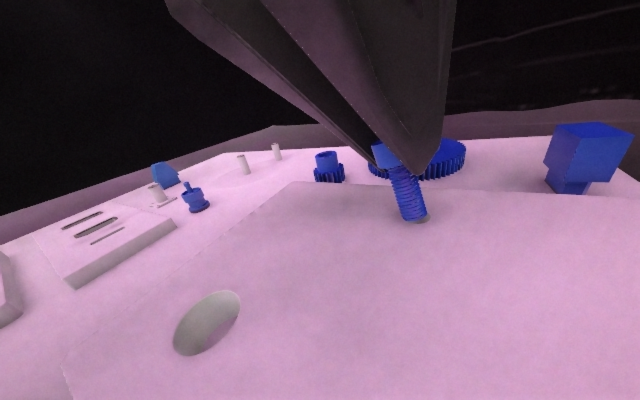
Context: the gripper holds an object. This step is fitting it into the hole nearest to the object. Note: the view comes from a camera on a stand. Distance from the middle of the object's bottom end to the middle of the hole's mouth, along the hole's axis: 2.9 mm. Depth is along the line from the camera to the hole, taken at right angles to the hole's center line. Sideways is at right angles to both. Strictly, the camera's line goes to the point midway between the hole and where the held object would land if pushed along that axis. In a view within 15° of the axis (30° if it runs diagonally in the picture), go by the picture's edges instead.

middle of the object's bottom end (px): (414, 215)
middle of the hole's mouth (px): (416, 215)
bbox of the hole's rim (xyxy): [402, 208, 430, 223]
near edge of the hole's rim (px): (415, 223)
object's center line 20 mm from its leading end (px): (397, 161)
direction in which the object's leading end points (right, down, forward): [0.40, 0.88, 0.28]
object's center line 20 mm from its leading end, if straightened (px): (416, 160)
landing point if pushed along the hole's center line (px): (414, 221)
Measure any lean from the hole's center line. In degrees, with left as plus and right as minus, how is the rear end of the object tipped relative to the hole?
+15°
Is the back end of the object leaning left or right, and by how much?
Left, 15°
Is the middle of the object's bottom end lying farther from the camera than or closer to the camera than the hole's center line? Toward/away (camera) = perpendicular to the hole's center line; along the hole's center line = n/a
closer
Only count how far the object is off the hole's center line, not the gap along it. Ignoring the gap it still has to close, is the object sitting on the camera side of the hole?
Yes
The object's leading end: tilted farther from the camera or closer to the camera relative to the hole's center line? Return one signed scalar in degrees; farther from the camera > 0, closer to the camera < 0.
-5
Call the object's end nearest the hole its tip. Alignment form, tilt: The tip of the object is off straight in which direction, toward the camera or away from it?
The tip is off straight by 5° toward the camera.
